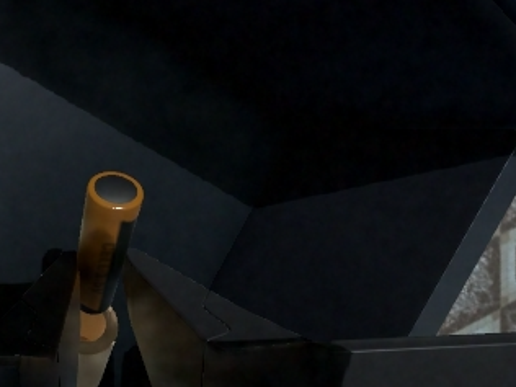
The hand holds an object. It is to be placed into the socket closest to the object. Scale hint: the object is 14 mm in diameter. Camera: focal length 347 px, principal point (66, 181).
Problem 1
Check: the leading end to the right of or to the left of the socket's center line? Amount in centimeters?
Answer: 0.00 cm

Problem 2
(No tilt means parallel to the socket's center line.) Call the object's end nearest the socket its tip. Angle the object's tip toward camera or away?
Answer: away

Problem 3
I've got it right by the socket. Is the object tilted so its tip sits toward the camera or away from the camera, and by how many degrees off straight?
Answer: Tip toward the camera, 2°

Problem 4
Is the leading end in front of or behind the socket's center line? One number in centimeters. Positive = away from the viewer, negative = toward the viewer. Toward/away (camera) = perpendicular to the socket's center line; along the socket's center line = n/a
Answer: -0.17

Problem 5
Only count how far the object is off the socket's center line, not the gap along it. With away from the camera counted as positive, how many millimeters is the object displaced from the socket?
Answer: -1.7 mm

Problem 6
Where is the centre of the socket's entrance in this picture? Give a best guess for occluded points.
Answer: (86, 321)

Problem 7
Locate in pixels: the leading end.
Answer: (91, 297)

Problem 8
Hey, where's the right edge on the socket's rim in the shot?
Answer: (105, 327)

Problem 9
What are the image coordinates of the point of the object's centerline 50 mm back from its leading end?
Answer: (115, 189)

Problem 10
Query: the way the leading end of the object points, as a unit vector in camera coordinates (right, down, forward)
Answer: [-0.07, 0.76, 0.65]

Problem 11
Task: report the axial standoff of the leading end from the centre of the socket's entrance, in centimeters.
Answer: 2.17 cm

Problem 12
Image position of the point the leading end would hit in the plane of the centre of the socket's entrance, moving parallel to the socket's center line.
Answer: (85, 326)
